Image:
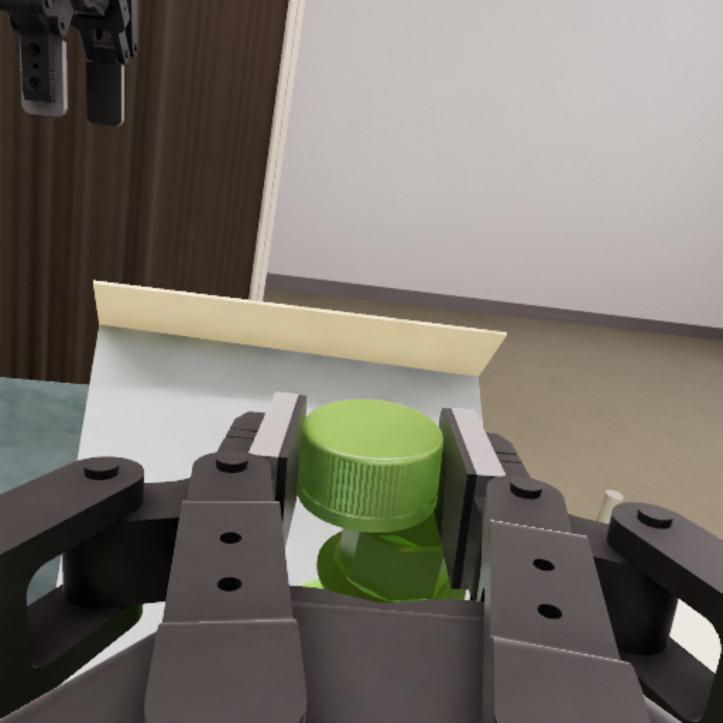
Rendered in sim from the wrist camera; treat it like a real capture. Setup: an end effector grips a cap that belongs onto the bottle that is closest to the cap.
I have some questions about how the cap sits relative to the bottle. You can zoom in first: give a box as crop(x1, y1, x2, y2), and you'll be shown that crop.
crop(200, 360, 510, 670)
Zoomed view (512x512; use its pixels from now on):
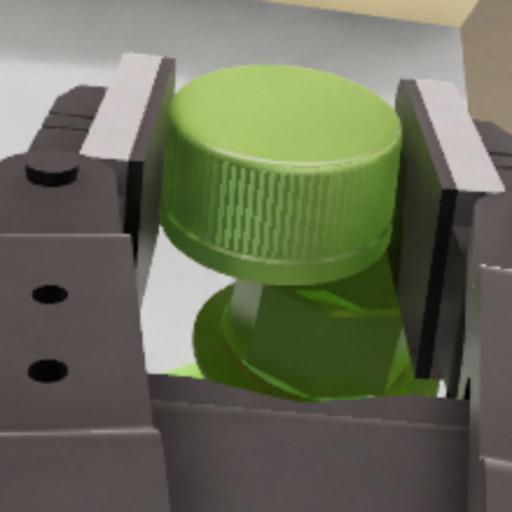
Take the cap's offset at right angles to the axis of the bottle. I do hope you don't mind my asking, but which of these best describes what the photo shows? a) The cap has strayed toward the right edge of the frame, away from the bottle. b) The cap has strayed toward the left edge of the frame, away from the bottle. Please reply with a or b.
b
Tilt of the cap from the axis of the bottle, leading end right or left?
right
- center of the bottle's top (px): (338, 260)
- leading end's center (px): (275, 218)
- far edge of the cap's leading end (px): (290, 164)
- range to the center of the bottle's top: 15.4 cm
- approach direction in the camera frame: [-0.18, 0.92, 0.35]
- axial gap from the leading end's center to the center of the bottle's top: 3 mm
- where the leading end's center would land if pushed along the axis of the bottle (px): (270, 240)
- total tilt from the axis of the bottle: 6°
